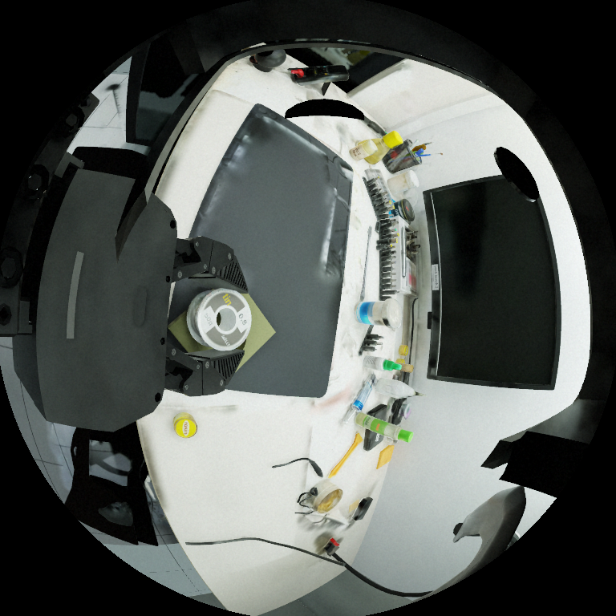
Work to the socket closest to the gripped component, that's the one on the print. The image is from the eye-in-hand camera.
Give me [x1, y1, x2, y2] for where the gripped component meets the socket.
[150, 240, 300, 390]
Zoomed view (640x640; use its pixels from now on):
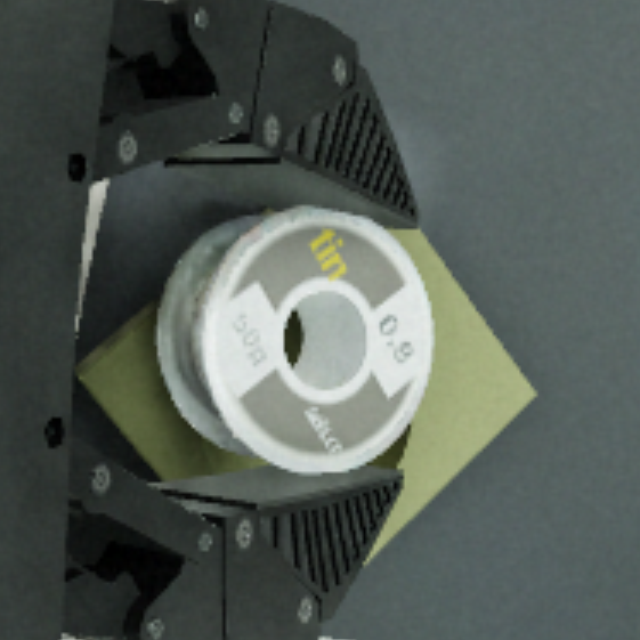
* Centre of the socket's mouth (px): (307, 408)
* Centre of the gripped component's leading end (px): (264, 336)
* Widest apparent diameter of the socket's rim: 230 px
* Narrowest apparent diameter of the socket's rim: 215 px
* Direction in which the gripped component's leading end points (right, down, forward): [-0.78, -0.01, 0.62]
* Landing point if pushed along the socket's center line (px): (258, 335)
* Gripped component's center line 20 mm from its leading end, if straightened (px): (285, 339)
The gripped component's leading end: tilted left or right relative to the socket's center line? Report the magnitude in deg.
Left, 13°
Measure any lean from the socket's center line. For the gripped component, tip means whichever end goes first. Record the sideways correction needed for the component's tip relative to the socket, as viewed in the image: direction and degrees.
Right, 13°
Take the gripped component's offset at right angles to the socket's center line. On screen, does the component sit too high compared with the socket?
Yes
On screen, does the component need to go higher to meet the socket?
No
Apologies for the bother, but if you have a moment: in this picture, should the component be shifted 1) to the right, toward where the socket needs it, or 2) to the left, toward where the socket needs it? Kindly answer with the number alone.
1
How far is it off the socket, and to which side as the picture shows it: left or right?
12.5 mm to the left
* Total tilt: 13°
